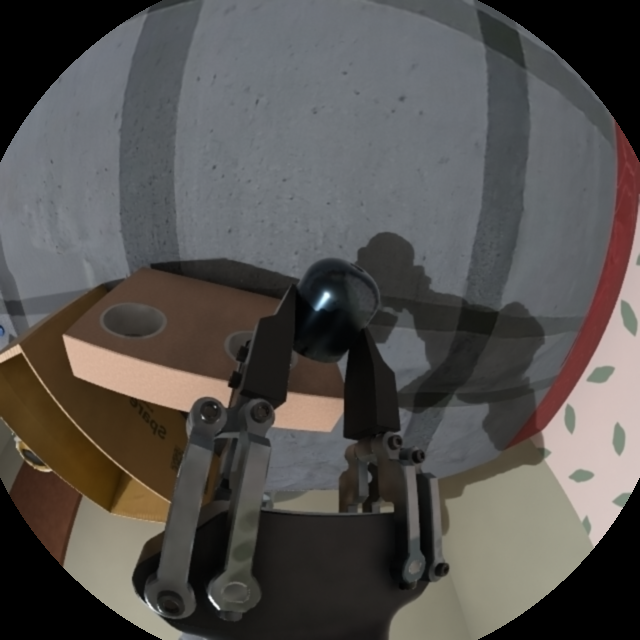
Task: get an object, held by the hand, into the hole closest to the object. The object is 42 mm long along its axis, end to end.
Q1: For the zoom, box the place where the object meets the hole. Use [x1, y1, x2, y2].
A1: [120, 200, 360, 440]
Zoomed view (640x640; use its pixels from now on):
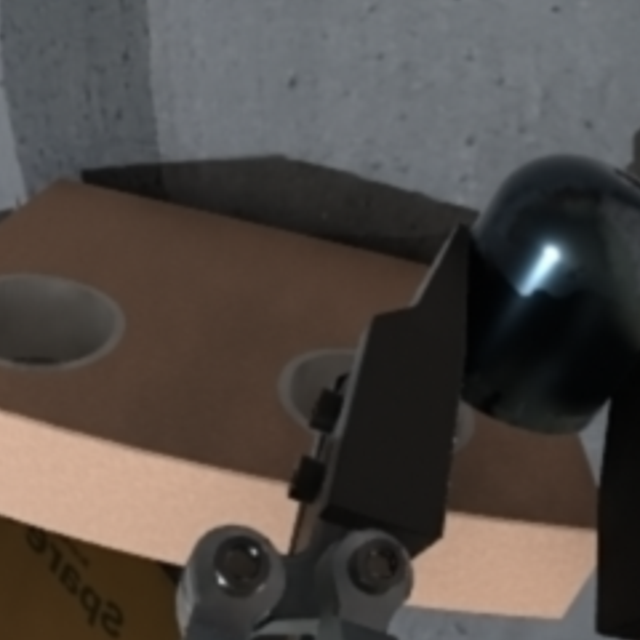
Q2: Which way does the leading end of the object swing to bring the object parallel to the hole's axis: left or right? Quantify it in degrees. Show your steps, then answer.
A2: Leading end at x=507, y=370
30 mm back along its center line: x=594, y=238
If it were straight, that would be at x=566, y=223
The difference has a component of 31.3 px right
At about 6.01 px/mm, that's 31.3 / 6.01 = 5.2 mm
Its back end leans asin(5.2 / 30) = 10° that way, so its leading end points left
Final answer: Right, 10°
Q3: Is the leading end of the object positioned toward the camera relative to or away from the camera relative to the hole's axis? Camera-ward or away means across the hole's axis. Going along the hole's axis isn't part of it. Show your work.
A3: Leading end at x=507, y=370, hole at x=378, y=399
Gap along the axis ≈ 21.7 mm
Pushed straight in, it lands at x=472, y=456
Its miss has a component of 23.5 px toward the camera
Scale that way ≈ 2.93 px/mm
Offset = 23.5 / 2.93 = 8.0 mm
Final answer: Toward
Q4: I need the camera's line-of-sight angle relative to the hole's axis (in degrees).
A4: 54°
